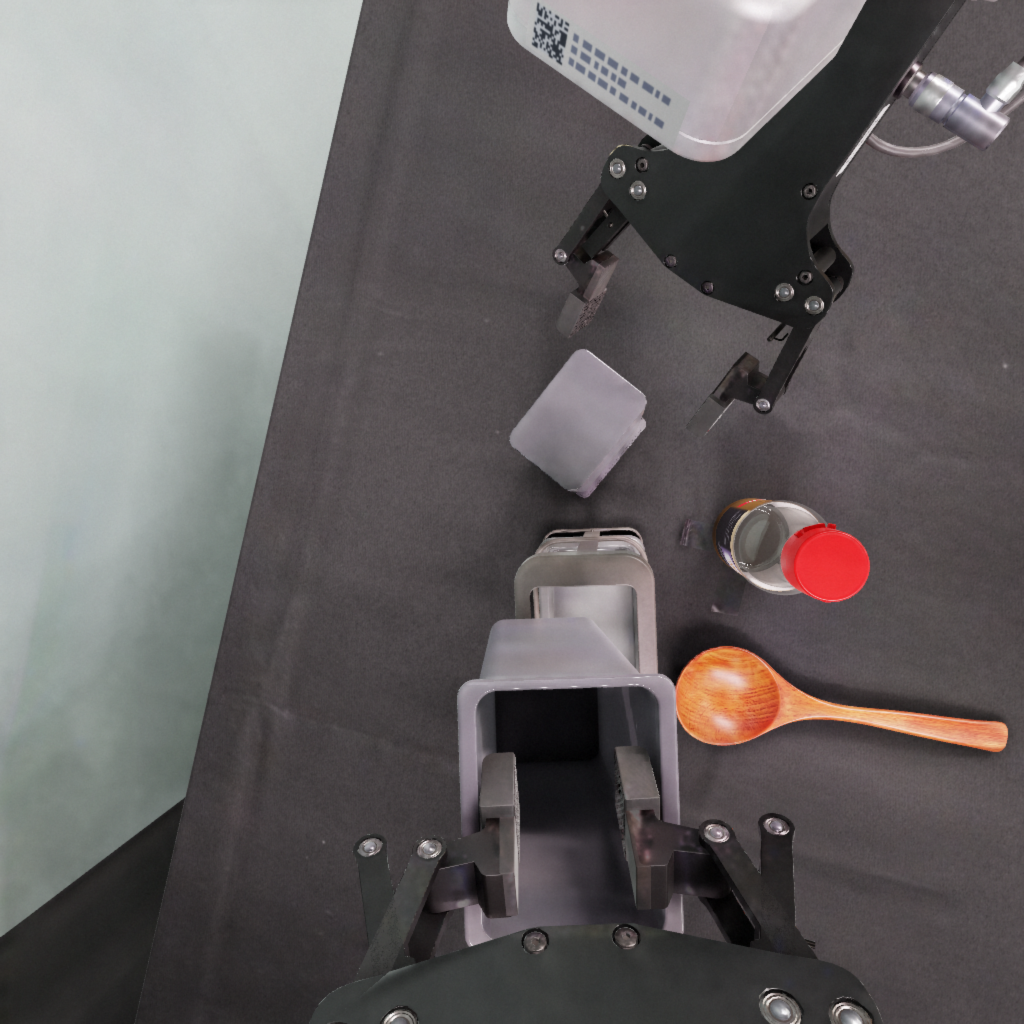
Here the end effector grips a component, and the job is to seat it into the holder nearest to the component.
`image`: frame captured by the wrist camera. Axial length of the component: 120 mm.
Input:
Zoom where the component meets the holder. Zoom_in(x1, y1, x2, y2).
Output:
zoom_in(270, 470, 720, 920)
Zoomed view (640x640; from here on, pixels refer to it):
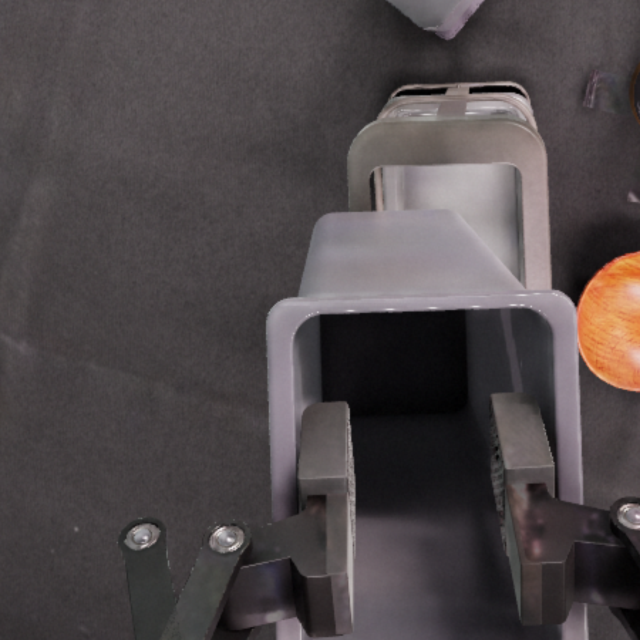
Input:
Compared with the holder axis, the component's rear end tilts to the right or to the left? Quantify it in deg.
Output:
Right, 7°
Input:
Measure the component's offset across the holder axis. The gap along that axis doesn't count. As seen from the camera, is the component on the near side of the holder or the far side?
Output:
far
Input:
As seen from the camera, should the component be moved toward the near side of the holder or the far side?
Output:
near
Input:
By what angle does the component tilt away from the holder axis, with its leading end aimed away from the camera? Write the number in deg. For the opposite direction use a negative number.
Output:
+5
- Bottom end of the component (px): [392, 313]
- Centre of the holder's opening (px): [448, 267]
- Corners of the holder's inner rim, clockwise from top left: [367, 166], [521, 163], [529, 370], [376, 369]
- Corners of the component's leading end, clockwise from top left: [312, 212], [464, 207], [472, 414], [319, 419]
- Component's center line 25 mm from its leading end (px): [396, 336]
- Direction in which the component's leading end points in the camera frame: [0.00, 0.01, 1.00]
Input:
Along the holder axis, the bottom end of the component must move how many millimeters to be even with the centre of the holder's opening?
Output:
Unclear when looking along the axis: about 0 to 31 mm. A look from the side would help.
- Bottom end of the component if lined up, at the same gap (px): [445, 285]
